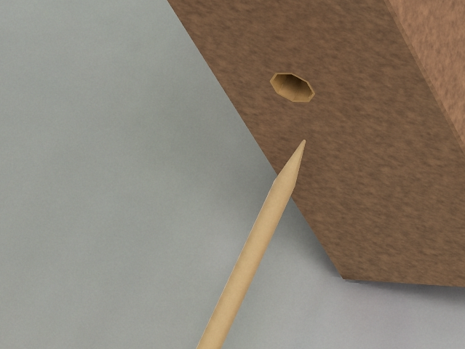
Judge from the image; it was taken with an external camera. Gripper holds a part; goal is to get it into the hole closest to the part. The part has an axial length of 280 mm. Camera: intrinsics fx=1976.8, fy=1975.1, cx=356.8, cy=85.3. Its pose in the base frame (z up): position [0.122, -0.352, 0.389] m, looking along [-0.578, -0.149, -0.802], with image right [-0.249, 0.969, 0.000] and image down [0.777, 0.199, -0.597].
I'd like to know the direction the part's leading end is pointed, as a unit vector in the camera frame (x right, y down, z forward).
[0.31, -0.70, 0.64]
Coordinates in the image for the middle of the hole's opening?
(292, 87)
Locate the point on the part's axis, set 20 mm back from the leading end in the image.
(270, 213)
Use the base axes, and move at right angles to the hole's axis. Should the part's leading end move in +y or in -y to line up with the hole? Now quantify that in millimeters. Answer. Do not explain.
-y, 4 mm
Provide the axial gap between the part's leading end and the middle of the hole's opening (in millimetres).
6 mm
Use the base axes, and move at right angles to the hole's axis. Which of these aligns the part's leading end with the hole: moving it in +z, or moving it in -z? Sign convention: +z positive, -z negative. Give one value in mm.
9
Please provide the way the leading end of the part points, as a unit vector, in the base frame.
[-0.99, 0.07, -0.10]
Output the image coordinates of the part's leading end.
(304, 140)
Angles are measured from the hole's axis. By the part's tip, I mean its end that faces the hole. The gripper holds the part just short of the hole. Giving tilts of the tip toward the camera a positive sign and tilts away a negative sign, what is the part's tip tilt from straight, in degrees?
-6°
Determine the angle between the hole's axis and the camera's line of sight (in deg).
56°
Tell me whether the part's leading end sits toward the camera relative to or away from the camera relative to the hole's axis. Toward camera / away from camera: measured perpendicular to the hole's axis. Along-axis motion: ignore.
away
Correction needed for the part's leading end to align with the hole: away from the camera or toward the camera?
toward
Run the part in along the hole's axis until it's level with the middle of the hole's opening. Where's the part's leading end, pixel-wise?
(313, 119)
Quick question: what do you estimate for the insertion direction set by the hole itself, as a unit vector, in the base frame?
[-1.00, 0.08, 0.00]
